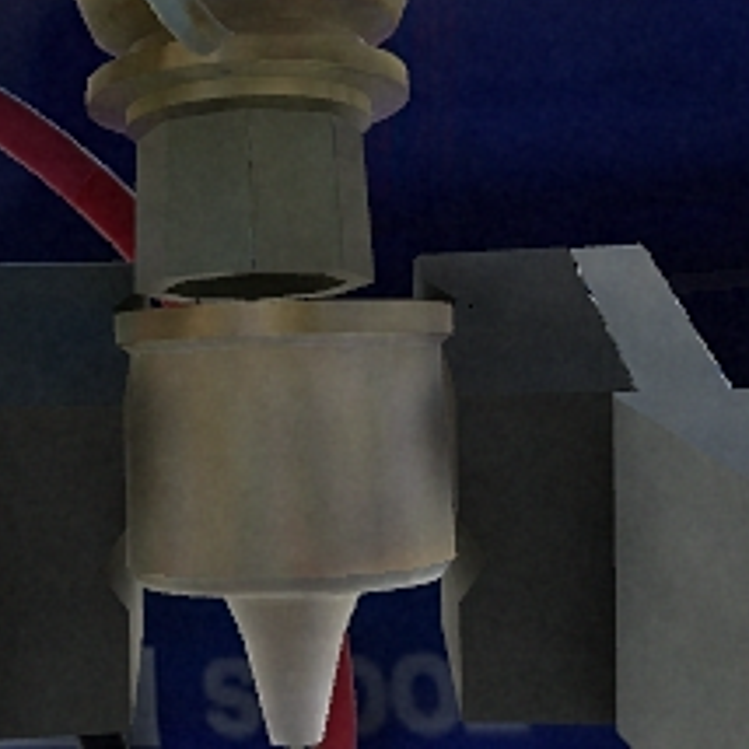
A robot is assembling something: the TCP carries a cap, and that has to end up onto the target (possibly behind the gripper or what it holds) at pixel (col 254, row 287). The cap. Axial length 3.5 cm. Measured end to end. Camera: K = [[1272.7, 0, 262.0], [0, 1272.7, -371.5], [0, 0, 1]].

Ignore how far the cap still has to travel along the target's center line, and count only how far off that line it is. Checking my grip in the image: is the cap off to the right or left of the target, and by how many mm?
Right, 1.6 mm
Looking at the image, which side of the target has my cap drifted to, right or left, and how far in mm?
Right, 1.6 mm
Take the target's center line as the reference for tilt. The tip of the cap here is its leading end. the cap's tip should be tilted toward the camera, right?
no
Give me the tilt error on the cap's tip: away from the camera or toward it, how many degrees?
Toward the camera, 4°
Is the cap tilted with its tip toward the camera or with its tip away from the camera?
It's tilted 4° with its tip toward the camera.
